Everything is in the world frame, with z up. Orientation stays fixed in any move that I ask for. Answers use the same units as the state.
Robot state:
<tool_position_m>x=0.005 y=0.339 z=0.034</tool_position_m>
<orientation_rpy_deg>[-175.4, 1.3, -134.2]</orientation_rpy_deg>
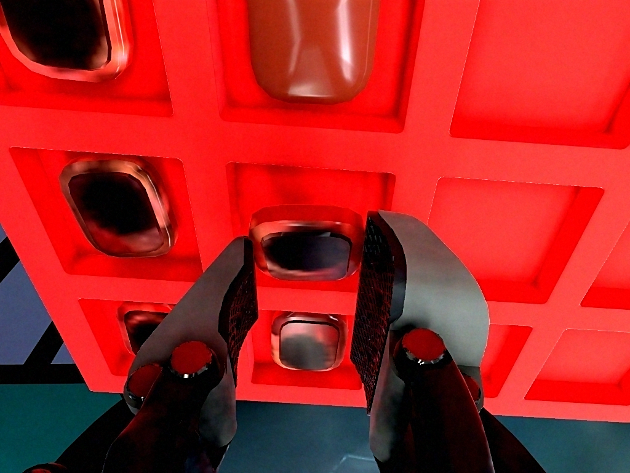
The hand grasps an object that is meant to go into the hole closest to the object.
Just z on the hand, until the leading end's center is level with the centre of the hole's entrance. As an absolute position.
x=0.005 y=0.339 z=0.024
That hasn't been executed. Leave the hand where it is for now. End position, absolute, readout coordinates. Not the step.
x=0.005 y=0.339 z=0.034
